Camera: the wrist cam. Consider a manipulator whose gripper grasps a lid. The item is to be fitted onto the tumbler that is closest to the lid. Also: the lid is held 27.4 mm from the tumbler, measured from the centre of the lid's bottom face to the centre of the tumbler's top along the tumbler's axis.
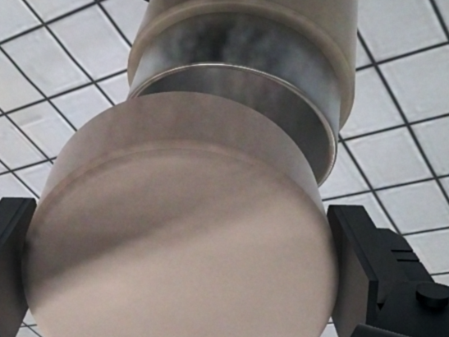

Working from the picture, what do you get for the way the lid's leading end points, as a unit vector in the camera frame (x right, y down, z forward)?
[0.05, -0.41, 0.91]

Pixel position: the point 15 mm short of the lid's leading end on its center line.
(179, 256)

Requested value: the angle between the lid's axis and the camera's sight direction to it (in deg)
33

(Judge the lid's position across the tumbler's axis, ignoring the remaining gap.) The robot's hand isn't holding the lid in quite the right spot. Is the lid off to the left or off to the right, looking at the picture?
It's off to the left.

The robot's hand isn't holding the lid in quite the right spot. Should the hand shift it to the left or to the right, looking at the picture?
It should shift it to the right.

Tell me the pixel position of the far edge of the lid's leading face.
(163, 324)

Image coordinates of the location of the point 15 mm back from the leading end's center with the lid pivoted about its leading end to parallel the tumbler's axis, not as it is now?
(166, 273)

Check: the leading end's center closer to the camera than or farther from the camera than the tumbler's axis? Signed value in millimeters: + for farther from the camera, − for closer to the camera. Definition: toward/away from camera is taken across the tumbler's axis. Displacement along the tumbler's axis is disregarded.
-3.0

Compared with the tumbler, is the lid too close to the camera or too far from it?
Too close

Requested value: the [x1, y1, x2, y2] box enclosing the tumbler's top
[120, 63, 337, 212]

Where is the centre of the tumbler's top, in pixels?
(225, 145)

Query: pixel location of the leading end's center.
(180, 217)

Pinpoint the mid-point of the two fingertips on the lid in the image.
(180, 244)

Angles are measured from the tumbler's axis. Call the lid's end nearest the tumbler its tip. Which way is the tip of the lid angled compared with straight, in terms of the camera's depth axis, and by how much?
Away from the camera, 23°

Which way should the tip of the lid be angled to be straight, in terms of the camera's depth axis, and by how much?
Toward the camera, 23°

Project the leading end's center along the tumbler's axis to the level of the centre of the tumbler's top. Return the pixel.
(201, 131)

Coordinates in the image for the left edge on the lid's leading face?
(44, 193)

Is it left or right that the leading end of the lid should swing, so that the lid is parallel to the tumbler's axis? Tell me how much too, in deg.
7 degrees right

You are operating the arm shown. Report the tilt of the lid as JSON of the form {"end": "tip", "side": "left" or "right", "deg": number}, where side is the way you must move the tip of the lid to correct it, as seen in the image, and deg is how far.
{"end": "tip", "side": "right", "deg": 7}

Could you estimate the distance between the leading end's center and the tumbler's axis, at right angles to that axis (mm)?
7.3
